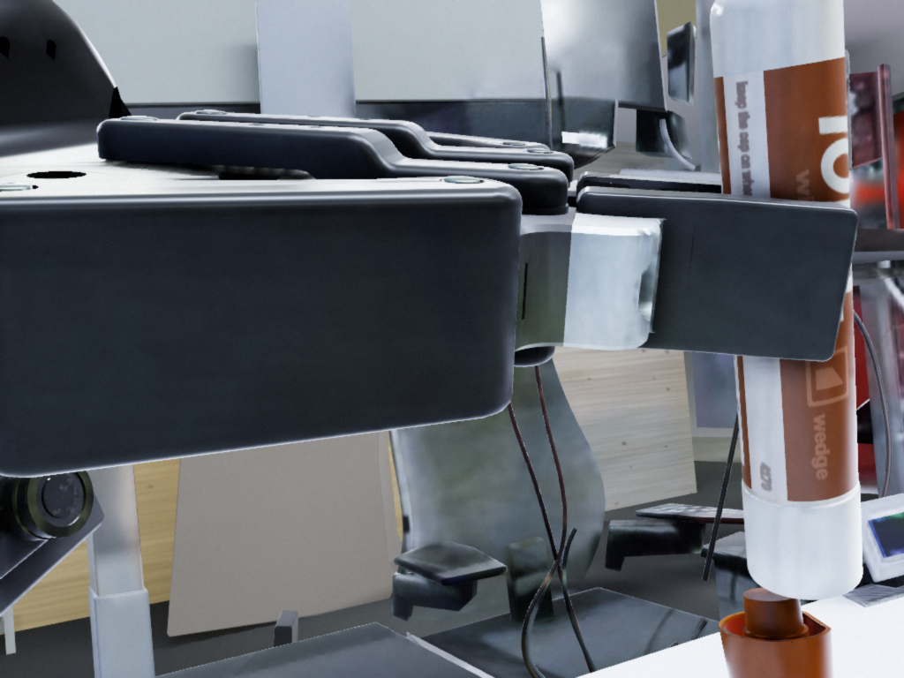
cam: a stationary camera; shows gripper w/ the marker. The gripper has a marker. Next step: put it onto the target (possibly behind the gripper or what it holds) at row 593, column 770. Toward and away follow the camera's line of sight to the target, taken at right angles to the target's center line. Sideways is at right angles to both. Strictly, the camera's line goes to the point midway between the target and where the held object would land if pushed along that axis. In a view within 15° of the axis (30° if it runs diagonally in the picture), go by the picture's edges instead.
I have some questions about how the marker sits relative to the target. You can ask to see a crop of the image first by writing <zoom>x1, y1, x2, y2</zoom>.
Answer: <zoom>634, 400, 904, 670</zoom>
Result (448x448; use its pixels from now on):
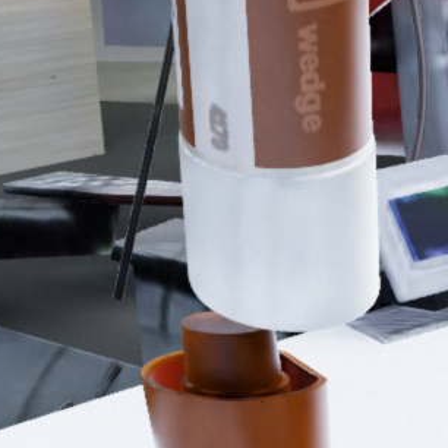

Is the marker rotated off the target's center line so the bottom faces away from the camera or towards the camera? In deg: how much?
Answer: away, 19°

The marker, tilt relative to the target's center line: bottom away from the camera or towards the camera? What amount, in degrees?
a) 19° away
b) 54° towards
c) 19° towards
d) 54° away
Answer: a

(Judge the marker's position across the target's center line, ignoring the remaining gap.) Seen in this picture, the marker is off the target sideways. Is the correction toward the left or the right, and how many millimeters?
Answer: Toward the left, 5.8 mm

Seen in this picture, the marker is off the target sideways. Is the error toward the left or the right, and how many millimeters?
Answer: Toward the right, 5.8 mm

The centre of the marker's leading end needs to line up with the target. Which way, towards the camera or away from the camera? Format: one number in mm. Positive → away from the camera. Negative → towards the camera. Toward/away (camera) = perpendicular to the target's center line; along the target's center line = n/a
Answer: 4.0

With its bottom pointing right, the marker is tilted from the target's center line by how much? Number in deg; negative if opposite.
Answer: -3
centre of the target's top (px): (226, 321)
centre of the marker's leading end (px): (281, 281)
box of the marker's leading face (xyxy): [188, 234, 378, 333]
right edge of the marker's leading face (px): (378, 283)
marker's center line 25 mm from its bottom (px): (269, 55)
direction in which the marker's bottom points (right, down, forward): [0.16, 0.95, 0.27]
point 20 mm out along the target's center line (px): (203, 131)
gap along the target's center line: 5.1 mm
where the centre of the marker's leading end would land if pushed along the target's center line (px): (287, 331)
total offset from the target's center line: 7.1 mm
